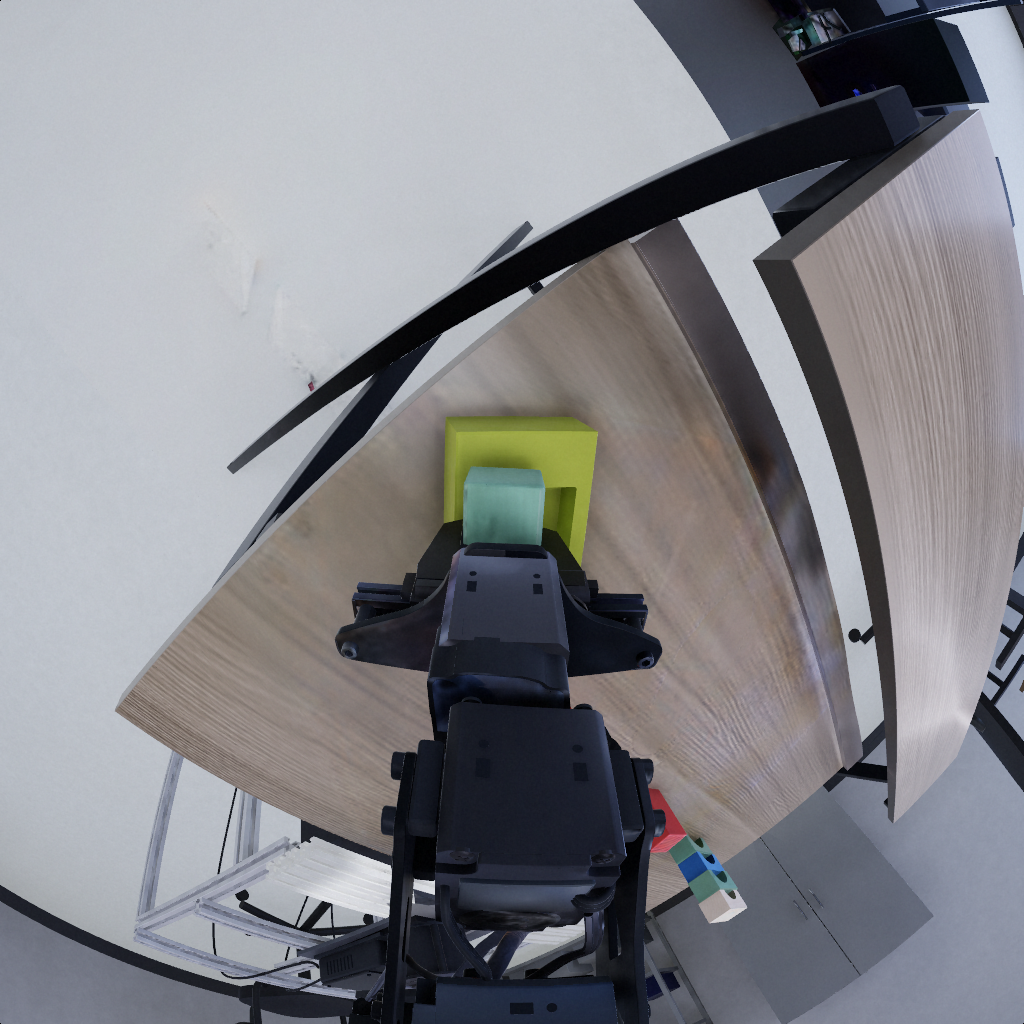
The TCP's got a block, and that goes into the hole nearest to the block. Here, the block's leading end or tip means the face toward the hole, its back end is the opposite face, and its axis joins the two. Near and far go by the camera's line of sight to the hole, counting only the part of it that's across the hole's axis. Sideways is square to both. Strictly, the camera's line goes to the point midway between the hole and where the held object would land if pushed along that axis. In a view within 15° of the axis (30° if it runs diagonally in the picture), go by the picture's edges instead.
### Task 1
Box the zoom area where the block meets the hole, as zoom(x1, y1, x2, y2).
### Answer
zoom(390, 350, 680, 640)
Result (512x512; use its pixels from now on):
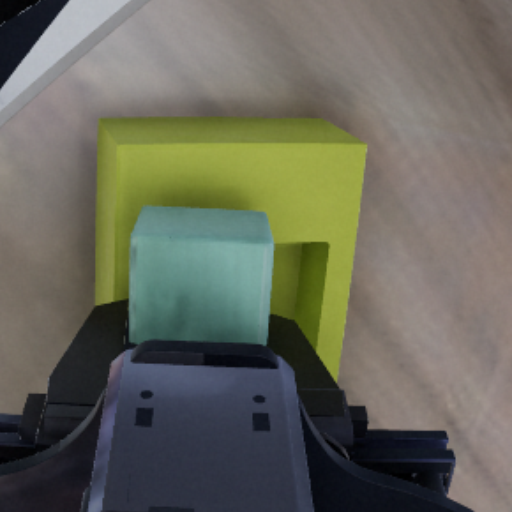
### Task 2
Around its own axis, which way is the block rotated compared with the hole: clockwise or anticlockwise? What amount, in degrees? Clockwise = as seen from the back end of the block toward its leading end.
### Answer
0°
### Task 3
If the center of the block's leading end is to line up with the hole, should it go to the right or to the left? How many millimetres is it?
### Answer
9.4 mm right
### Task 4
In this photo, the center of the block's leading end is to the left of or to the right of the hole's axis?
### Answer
Left
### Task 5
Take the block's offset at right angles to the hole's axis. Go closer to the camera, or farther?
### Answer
Farther.
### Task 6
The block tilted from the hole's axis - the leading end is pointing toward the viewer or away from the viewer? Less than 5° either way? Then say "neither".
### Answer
Away
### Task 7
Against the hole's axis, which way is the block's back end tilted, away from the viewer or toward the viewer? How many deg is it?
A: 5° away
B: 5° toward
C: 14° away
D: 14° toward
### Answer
D
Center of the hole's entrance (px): (259, 358)
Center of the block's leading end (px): (198, 332)
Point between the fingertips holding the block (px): (197, 345)
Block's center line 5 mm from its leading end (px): (198, 339)
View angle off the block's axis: 20°
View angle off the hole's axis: 34°
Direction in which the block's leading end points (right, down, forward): [-0.01, -0.29, 0.96]
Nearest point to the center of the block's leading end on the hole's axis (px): (271, 375)
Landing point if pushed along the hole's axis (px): (188, 315)
